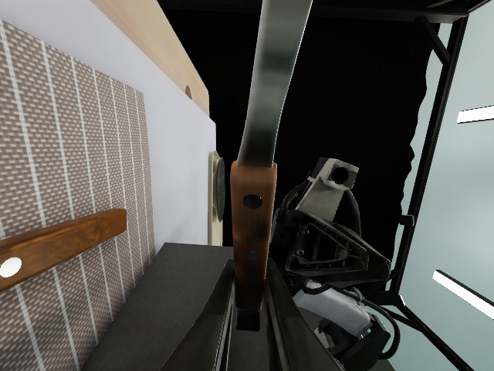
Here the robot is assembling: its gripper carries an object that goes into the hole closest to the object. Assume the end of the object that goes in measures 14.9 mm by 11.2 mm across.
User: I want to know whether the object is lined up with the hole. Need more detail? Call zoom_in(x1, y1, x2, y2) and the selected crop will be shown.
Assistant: zoom_in(150, 210, 310, 370)
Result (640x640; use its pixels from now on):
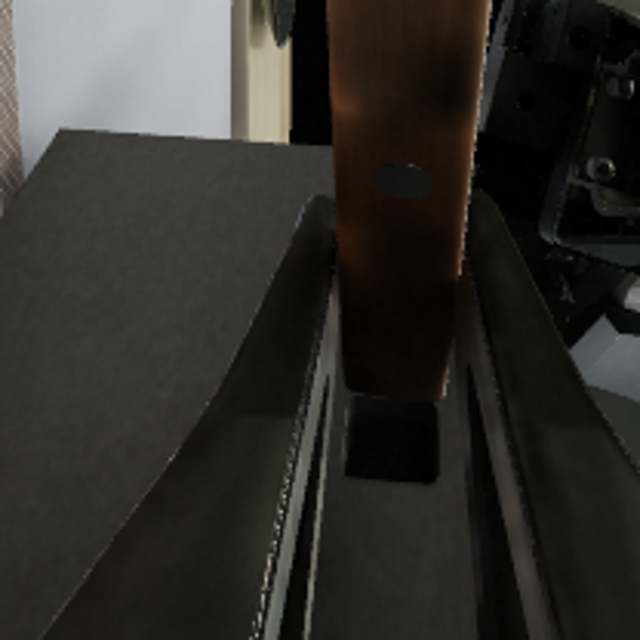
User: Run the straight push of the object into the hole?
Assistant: Not yet. Tilt the object's tail end 12° away from the viewer, pivoting on its leading end. Twist it 2° anticlockwise, as seen from its tail end. Move the object 0.7 mm toward the viewer. Then slide it straight in.
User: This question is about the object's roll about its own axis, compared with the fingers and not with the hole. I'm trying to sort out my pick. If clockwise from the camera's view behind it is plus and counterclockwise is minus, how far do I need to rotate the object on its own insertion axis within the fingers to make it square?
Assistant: -5°
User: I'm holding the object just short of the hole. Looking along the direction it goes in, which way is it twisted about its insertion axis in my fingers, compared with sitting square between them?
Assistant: Clockwise
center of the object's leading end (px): (396, 361)
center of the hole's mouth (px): (391, 438)
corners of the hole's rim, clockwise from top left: (347, 394), (438, 402), (439, 485), (338, 476)
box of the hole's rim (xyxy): [338, 394, 439, 485]
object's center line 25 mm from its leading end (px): (401, 288)
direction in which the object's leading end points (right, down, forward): [-0.02, 0.78, 0.62]
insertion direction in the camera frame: [-0.03, 0.90, 0.44]
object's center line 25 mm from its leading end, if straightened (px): (402, 249)
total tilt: 12°
